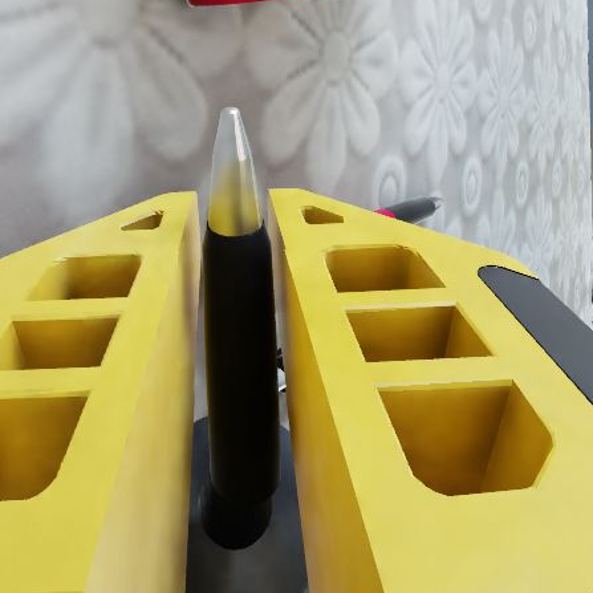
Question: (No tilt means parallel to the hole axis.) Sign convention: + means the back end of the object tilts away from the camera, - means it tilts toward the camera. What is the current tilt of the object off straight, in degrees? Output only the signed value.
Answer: +16

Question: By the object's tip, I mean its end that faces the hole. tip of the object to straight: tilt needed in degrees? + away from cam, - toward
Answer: +16°

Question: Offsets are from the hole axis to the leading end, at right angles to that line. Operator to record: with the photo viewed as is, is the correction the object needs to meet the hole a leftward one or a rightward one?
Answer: Leftward

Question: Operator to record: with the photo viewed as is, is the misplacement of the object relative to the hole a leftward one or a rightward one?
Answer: Rightward

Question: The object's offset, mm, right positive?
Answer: 2 mm
